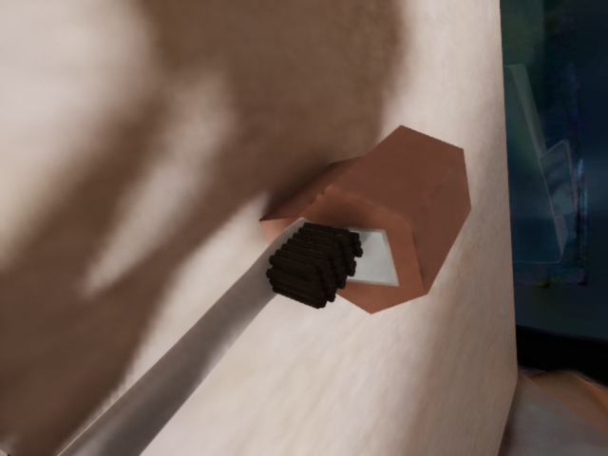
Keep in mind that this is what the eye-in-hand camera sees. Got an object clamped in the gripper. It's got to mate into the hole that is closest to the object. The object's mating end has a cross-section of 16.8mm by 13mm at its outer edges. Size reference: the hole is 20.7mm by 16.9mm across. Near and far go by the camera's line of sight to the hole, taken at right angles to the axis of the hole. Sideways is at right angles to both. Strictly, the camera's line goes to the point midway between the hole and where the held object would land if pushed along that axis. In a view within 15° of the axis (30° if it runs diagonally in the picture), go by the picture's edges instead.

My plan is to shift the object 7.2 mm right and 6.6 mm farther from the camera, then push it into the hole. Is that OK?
No. Swing the object's back end 7° closer to the camera, pivoting on its leading end. Turn it 7° counterclockwise, as seen from its back end. Then make that move, and guide it straight in.
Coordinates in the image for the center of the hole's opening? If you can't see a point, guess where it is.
[353, 255]
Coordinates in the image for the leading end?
[335, 233]
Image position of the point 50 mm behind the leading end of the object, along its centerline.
[181, 400]
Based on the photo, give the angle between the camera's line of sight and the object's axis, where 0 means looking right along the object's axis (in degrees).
52°
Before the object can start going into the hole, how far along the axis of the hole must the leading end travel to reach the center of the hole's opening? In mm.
4.4 mm
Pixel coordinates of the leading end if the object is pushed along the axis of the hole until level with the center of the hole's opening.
[343, 224]
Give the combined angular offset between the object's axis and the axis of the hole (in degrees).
7°
